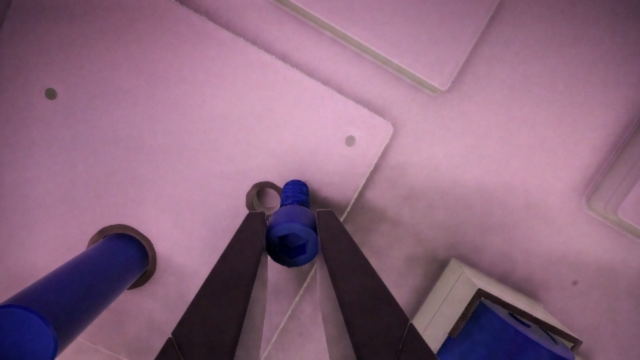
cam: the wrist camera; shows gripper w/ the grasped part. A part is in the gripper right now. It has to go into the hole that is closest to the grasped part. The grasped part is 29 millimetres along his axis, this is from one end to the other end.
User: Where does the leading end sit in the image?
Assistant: (295,190)

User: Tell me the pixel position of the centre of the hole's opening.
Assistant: (266,201)

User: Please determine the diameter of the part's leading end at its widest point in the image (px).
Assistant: 27

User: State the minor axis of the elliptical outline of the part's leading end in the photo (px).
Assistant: 24

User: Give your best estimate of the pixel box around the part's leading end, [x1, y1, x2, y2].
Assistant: [282, 178, 309, 202]

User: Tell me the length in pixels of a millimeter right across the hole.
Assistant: 3.2

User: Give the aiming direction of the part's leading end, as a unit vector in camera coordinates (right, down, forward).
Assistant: [-0.02, -0.42, 0.91]

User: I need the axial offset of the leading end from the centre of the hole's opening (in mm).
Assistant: 2

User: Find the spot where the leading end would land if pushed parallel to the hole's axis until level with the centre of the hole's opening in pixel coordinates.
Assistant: (295,189)

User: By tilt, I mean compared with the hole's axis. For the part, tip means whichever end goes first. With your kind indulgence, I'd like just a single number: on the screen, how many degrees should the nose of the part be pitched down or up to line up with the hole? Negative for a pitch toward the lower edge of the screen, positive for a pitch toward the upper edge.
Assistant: -14°

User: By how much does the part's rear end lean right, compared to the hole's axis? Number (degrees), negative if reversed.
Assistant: -1

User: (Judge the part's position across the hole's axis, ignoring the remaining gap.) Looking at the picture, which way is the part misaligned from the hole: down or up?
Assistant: Up

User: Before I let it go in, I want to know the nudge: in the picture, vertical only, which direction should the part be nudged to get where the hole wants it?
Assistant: Down
